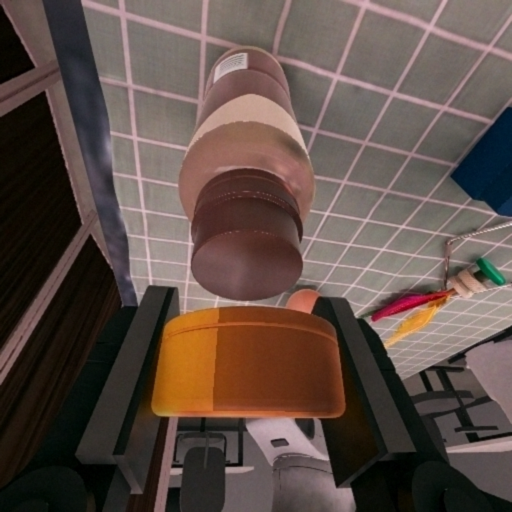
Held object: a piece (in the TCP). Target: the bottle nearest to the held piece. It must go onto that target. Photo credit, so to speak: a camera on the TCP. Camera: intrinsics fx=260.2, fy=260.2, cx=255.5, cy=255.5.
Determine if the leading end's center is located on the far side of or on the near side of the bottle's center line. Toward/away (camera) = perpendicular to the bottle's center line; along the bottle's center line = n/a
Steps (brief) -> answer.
Leading end at [250, 335], bottle at [247, 272]
Gap along the axis ≈ 22.5 mm
Pushed straight on, it lands at [249, 264]
Its miss has a component of 7.5 px to the near side
Scale that way ≈ 2.1 px/mm
Offset = 7.5 / 2.1 = 3.6 mm
Answer: Near side
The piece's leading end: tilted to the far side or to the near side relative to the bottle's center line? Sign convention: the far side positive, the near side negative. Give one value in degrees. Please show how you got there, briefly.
If it were straight, the piece would be seen about 65° from end-on
It's seen about 75° from end-on
Its back end leans 75 - 65 = 10° to the far side, so its leading end points to the near side
Answer: -10
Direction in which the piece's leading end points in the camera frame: [0.01, -0.85, 0.53]
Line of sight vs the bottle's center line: 51 deg
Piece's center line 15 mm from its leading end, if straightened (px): [251, 406]
